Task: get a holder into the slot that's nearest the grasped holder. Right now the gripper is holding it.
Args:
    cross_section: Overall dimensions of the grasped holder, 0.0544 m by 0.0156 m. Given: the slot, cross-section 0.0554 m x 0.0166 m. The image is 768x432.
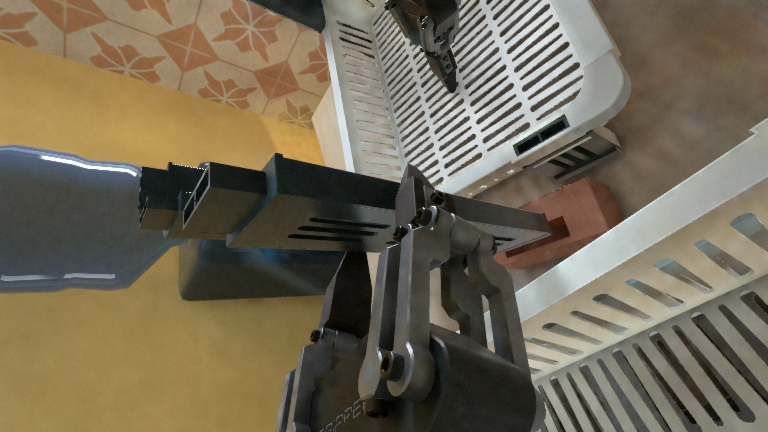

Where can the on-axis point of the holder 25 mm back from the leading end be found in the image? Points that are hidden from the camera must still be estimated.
(508,236)
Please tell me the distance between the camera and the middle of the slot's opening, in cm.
30.5 cm
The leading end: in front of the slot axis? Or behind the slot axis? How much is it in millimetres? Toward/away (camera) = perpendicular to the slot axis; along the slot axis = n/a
2.9 mm in front
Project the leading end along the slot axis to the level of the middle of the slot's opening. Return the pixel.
(536,239)
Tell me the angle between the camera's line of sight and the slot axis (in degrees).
28
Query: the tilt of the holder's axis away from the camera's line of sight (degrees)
28
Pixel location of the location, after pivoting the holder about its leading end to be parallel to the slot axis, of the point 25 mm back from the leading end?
(508,235)
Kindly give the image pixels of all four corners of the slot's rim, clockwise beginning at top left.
(501,240), (562,215), (570,235), (507,258)
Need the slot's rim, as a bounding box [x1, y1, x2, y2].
[501, 215, 570, 258]
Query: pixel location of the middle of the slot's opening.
(533,238)
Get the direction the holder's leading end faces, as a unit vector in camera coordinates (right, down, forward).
[0.77, 0.10, 0.63]
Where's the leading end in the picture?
(526,238)
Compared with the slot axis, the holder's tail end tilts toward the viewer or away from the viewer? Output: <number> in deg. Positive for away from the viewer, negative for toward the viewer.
-1
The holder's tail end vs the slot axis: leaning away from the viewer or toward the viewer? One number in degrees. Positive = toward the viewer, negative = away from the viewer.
1
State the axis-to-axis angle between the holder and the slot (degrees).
1
